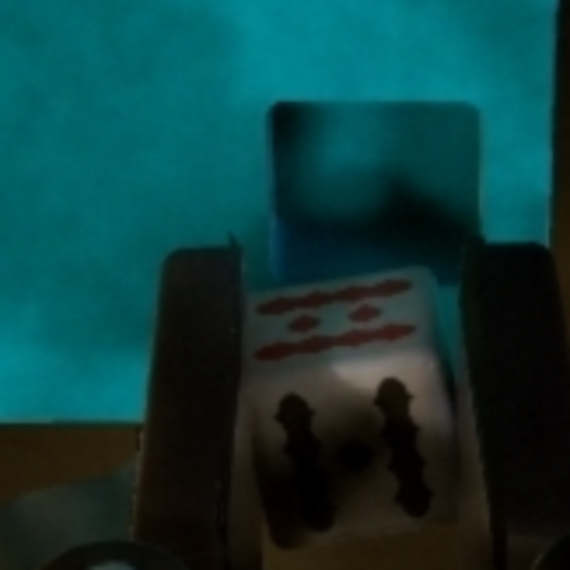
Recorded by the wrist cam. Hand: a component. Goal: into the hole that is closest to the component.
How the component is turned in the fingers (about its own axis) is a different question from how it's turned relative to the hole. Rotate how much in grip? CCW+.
-9°
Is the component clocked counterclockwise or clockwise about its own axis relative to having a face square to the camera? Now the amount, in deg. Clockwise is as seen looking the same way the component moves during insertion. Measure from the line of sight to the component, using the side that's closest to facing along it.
counterclockwise, 10°
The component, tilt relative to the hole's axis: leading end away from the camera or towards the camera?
away
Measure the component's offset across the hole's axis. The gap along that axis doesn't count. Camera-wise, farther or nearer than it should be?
Farther
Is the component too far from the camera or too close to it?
Too far from the camera, by 9 mm.
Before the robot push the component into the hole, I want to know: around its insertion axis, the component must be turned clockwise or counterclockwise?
Clockwise
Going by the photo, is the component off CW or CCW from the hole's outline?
It's off 10° CCW.
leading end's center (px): (352, 358)
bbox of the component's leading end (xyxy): [236, 257, 465, 456]
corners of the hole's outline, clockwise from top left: (264, 102), (485, 102), (481, 286), (270, 286)
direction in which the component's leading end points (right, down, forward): [-0.06, -0.47, 0.88]
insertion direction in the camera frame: [-0.04, -0.56, 0.83]
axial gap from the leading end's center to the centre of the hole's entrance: 10 mm
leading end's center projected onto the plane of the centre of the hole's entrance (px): (354, 291)
